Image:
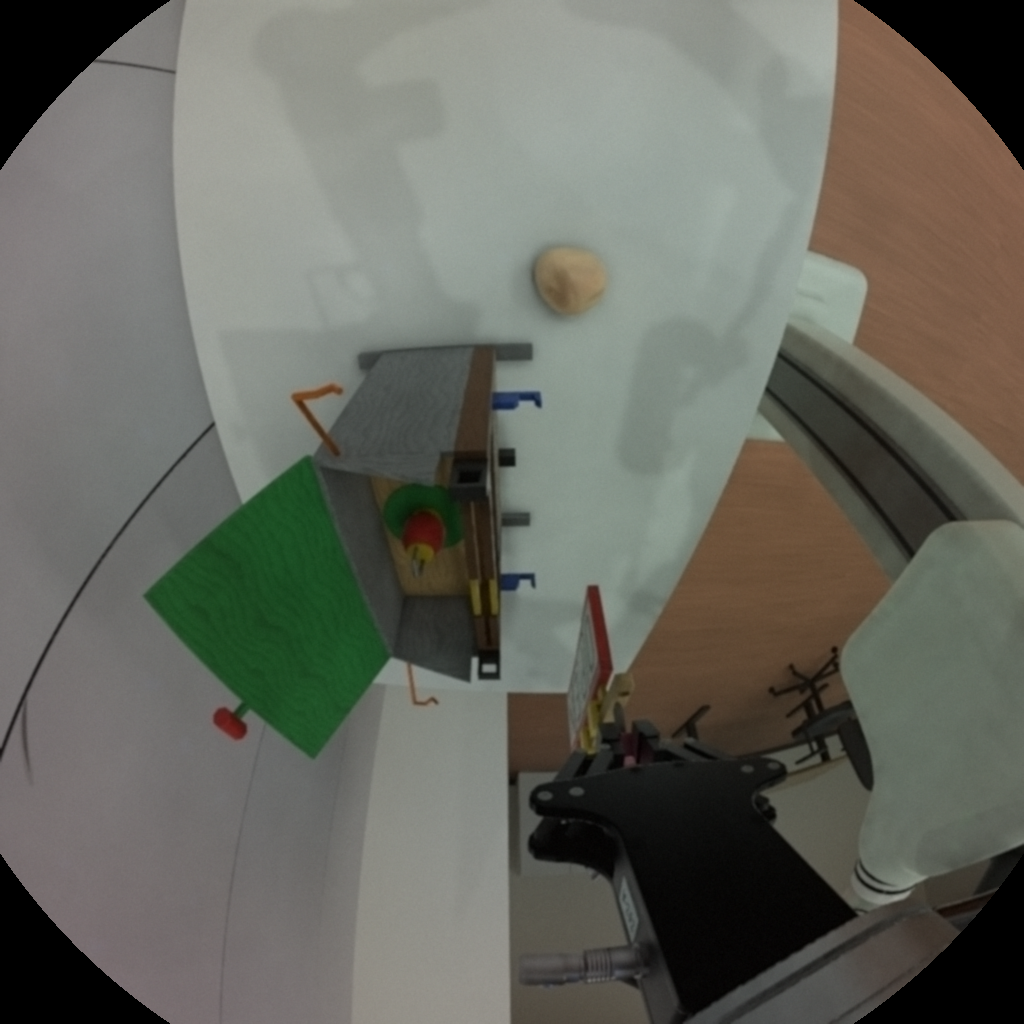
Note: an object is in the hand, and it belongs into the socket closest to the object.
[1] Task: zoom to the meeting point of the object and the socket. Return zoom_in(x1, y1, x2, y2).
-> zoom_in(570, 670, 670, 770)
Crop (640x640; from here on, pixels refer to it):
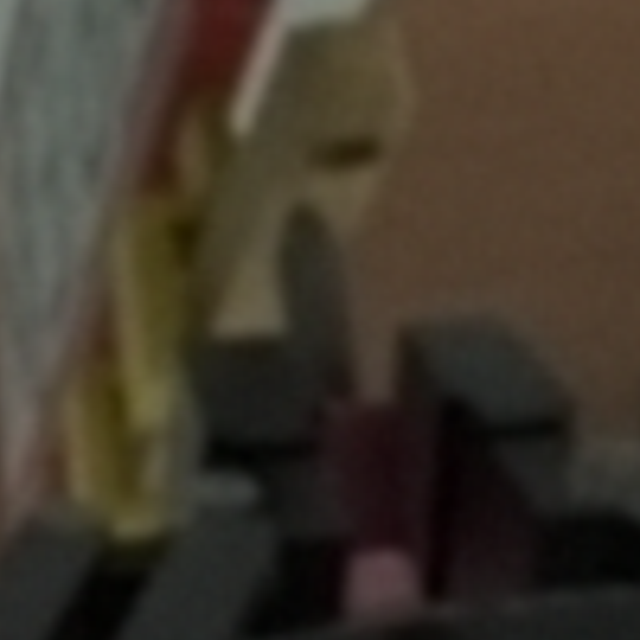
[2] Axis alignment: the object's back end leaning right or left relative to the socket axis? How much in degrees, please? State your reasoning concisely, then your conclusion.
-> Leading end at (302, 204)
20 mm back along its center line: (330, 440)
If it were straight, that would be at (337, 440)
The difference has a component of 6.8 px left
At about 13.54 px/mm, that's 6.8 / 13.54 = 0.5 mm
Its back end leans asin(0.5 / 20) = 1° that way, so its leading end points right
Final answer: left, 1°
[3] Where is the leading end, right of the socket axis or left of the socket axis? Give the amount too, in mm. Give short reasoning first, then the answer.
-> Leading end at (302, 204), socket at (340, 155)
Gap along the axis ≈ 4.5 mm
Pushed straight in, it lands at (294, 154)
Its miss has a component of 45.8 px left
Scale that way ≈ 12.73 px/mm
Offset = 45.8 / 12.73 = 3.6 mm
Final answer: left, 3.6 mm
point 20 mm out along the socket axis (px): (378, 385)
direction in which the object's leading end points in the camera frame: [0.02, -0.65, 0.76]
